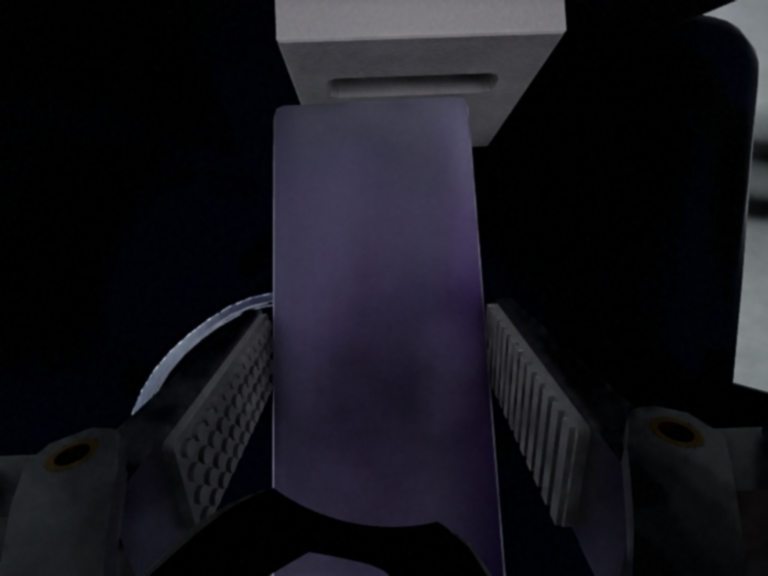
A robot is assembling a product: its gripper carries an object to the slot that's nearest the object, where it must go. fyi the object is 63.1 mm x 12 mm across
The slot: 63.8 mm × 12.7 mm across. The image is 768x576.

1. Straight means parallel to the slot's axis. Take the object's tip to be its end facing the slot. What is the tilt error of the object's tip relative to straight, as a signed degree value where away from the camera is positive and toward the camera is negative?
+6°
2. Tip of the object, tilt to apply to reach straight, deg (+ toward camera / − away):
6°
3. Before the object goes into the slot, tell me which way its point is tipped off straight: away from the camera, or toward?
Away
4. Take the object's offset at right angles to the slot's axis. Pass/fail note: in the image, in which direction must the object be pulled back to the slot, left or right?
Right
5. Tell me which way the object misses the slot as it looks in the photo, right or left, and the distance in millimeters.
Left, 14.7 millimeters
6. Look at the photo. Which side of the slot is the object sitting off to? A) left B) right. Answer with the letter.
A
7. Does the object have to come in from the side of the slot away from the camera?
No
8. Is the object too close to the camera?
Yes.
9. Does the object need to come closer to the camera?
No.
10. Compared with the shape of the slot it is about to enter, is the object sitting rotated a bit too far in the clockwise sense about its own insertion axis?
No
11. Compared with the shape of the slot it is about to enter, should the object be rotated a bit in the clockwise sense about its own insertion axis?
Yes
